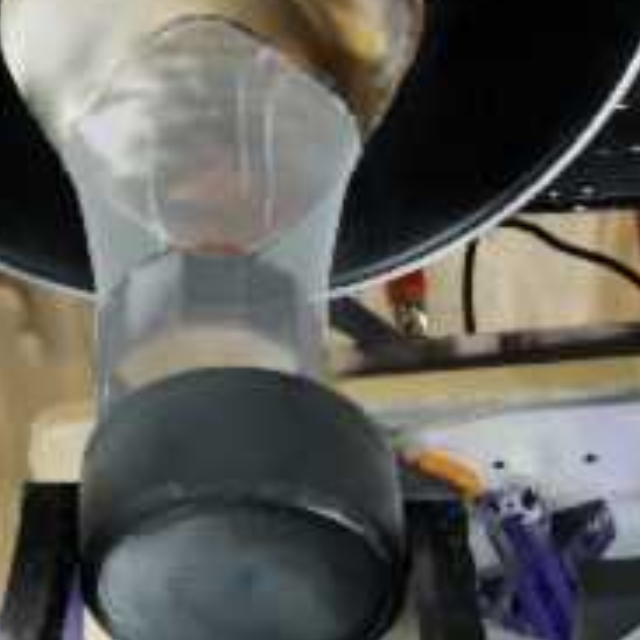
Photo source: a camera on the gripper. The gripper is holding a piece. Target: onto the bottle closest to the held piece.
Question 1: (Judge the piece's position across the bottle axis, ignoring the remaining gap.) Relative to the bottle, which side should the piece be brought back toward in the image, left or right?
Left
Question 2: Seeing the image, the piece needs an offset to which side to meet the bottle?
The left
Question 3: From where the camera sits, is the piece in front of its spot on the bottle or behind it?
in front
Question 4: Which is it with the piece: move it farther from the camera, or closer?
Move it farther from the camera, 20.1 mm.
